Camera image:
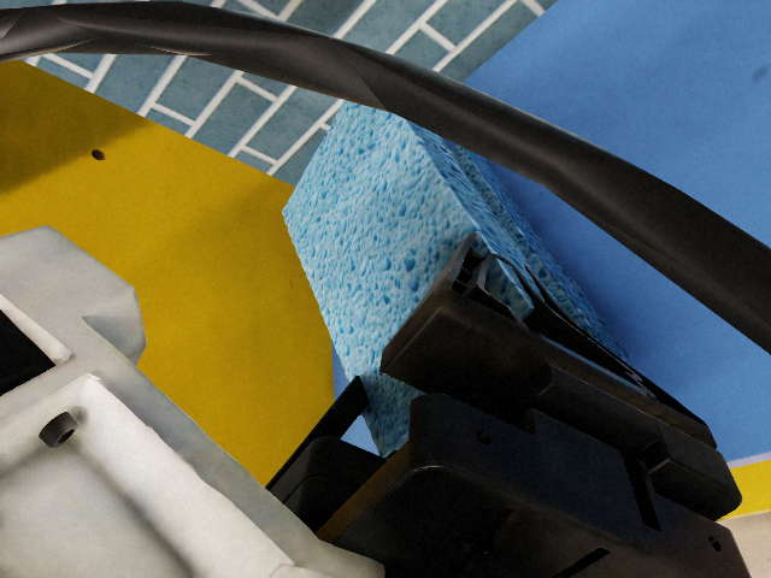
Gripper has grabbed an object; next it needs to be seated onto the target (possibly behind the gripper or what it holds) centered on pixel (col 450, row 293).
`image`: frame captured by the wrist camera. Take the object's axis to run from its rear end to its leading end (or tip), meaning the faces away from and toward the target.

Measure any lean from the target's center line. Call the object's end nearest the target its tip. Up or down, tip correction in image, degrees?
Down 10°

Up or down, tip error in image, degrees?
Up 10°

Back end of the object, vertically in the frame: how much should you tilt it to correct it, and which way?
10°, up

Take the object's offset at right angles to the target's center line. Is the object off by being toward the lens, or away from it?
Toward the lens, 4.3 mm.

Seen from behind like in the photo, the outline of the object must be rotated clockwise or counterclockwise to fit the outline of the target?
counterclockwise

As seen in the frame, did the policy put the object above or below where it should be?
Above
